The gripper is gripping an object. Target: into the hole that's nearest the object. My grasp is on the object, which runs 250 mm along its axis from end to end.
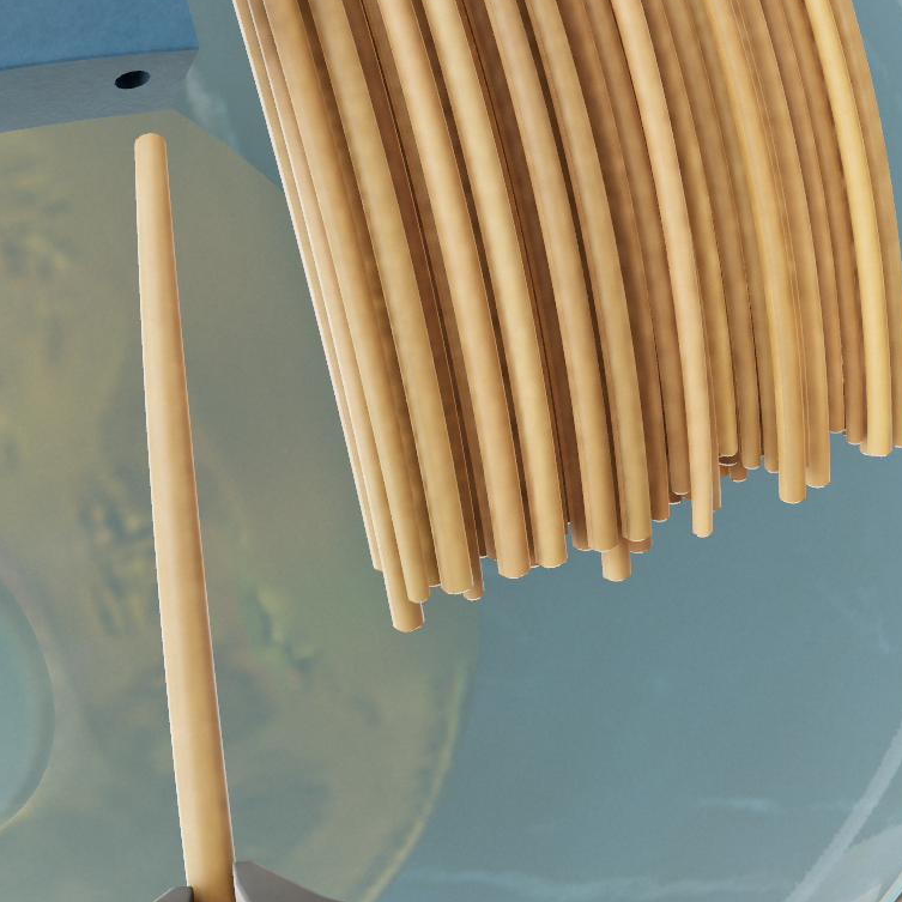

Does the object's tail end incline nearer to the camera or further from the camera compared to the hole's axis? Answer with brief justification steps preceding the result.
If it were straight, the object would be seen about 66° from end-on
It's seen about 49° from end-on
Its tail end leans 66 - 49 = 17° nearer to the camera, so its leading end points further from the camera
So: nearer
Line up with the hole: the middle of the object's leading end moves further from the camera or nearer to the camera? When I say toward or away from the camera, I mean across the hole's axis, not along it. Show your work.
Leading end at (149, 140), hole at (132, 80)
Gap along the axis ≈ 14.7 mm
Pushed straight in, it lands at (132, 68)
Its miss has a component of 10.8 px nearer to the camera
Scale that way ≈ 2.62 px/mm
Offset = 10.8 / 2.62 = 4.1 mm
So: further
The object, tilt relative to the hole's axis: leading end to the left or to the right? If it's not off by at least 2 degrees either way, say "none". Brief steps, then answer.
Leading end at (149, 140)
50 mm back along its center line: (167, 412)
If it were straight, that would be at (219, 423)
The difference has a component of 45.4 px to the left
At about 6.64 px/mm, that's 45.4 / 6.64 = 6.8 mm
Its tail end leans asin(6.8 / 50) = 8° that way, so its leading end points to the right
So: right
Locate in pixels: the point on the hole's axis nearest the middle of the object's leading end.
(149, 149)
